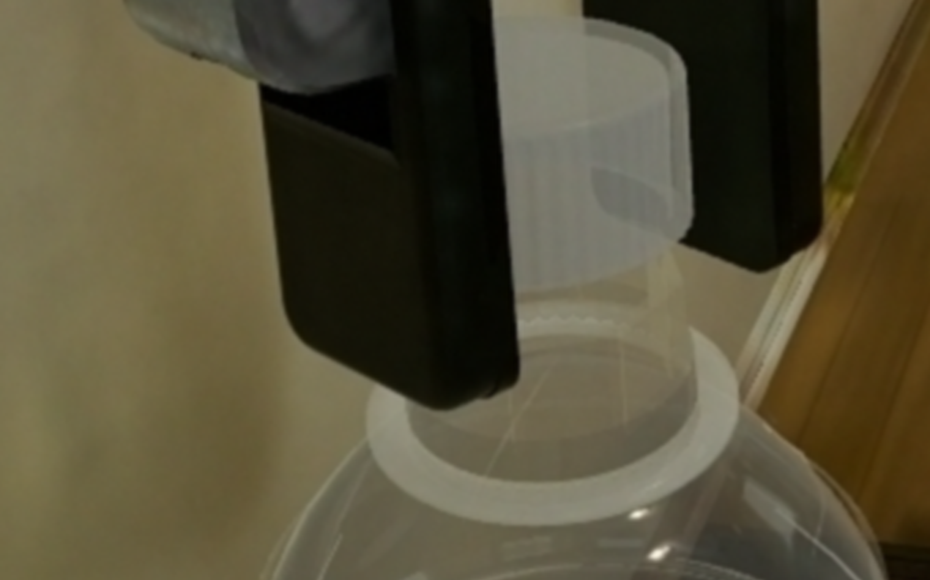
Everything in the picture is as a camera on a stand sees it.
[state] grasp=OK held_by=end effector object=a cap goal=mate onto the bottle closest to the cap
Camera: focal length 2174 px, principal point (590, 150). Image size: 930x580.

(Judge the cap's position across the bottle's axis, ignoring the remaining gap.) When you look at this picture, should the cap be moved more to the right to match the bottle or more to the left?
right

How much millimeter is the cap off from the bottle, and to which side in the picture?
1.6 mm to the left

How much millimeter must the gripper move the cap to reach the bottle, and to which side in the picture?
1.6 mm to the right

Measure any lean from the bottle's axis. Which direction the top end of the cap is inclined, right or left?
It is inclined to the right.

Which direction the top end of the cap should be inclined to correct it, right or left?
It should be inclined to the left.

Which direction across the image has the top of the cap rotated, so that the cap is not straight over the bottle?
Right

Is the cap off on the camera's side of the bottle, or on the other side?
the other side

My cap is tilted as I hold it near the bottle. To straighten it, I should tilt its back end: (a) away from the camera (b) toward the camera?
b

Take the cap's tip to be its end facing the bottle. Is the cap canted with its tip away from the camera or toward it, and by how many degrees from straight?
Tip toward the camera, 7°

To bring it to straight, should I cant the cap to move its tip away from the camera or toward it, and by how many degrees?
Tip away from the camera, 7°
